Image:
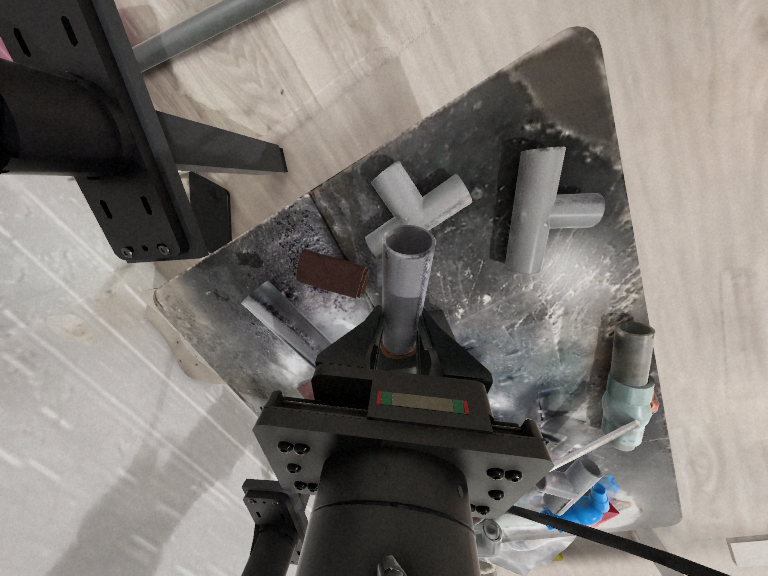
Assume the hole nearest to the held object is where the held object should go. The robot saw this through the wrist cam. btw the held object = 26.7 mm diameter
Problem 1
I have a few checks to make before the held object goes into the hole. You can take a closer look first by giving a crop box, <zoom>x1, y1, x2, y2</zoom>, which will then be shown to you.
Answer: <zoom>310, 220, 480, 390</zoom>
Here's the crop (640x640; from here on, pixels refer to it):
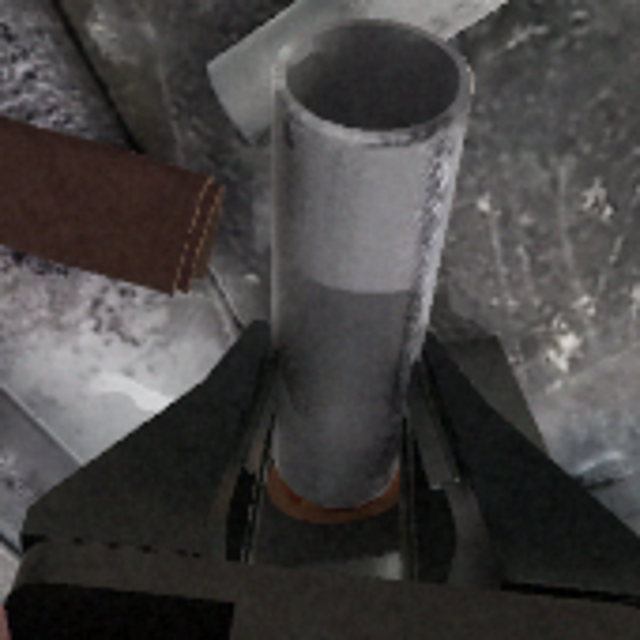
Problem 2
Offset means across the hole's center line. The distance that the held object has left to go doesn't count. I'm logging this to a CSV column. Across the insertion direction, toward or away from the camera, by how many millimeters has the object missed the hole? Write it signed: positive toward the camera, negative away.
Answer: 5
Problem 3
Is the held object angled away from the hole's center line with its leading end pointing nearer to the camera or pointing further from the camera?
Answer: further
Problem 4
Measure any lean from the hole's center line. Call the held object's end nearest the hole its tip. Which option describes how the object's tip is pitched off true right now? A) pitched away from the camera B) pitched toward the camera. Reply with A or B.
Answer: A
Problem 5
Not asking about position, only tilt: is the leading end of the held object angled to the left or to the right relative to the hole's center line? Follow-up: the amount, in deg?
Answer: left, 9°
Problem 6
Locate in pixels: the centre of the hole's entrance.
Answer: (344, 470)
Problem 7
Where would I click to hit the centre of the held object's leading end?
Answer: (336, 450)
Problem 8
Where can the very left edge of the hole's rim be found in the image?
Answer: (281, 484)
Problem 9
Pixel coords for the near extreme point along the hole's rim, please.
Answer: (353, 510)
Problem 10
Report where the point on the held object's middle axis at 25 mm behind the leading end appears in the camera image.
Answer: (343, 382)
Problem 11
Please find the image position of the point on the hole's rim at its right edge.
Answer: (408, 456)
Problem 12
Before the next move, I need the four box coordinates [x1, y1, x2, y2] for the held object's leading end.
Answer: [273, 397, 400, 508]
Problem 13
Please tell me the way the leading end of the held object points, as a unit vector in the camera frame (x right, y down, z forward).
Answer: [0.00, 0.67, 0.74]
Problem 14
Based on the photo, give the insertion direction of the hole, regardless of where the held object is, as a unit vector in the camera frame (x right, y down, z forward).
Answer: [0.21, 0.91, 0.36]
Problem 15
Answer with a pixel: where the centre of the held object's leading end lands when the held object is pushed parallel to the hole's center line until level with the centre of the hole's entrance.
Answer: (343, 483)
